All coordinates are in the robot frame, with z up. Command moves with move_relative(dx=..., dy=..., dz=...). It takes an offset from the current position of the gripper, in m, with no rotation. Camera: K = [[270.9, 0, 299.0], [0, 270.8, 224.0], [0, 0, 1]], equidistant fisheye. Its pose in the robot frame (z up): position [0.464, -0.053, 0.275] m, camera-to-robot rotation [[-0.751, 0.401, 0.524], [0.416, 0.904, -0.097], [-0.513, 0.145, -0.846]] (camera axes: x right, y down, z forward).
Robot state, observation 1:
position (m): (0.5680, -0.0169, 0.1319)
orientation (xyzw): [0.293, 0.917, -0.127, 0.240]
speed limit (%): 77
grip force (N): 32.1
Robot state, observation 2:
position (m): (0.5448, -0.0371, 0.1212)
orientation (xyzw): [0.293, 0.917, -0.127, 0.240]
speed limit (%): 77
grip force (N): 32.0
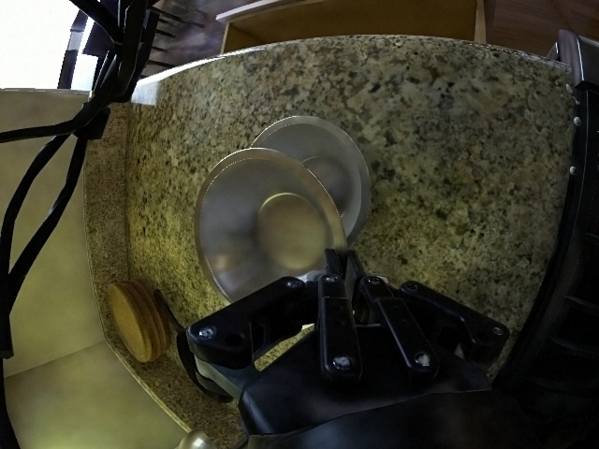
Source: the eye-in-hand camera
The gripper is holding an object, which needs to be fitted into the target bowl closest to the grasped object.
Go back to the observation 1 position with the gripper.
move_relative(dx=0.0232, dy=0.0202, dz=0.0107)

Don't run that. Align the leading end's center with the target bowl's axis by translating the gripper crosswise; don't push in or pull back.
move_relative(dx=-0.0126, dy=-0.0331, dz=0.0000)
